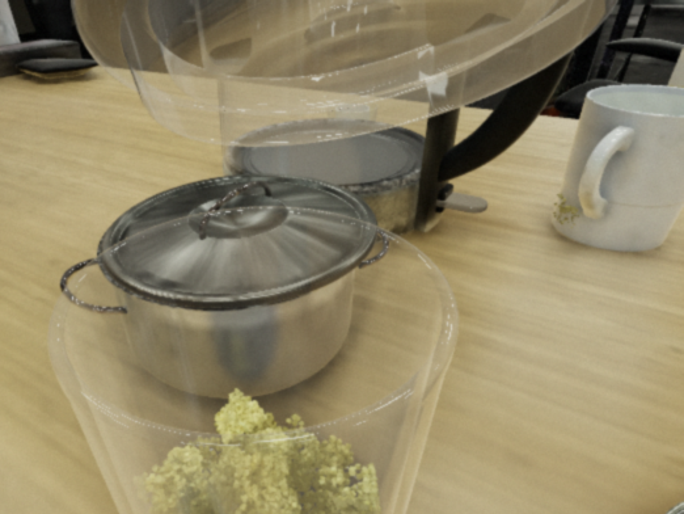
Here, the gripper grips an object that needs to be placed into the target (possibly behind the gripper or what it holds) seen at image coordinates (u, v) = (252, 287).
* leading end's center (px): (360, 88)
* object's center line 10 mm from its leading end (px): (352, 29)
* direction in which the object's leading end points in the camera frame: [0.15, 0.98, 0.10]
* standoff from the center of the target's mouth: 39.2 mm
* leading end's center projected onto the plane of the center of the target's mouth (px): (347, 277)
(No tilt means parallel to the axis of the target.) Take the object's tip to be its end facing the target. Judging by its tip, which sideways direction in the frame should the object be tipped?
Left
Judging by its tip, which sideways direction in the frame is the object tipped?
Right
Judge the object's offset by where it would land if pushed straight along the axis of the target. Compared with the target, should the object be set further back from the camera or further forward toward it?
Further forward
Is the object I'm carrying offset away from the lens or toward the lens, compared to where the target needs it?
It's offset away from the lens.
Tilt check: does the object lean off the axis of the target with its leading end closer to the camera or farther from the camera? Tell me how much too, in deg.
closer, 30.6 deg
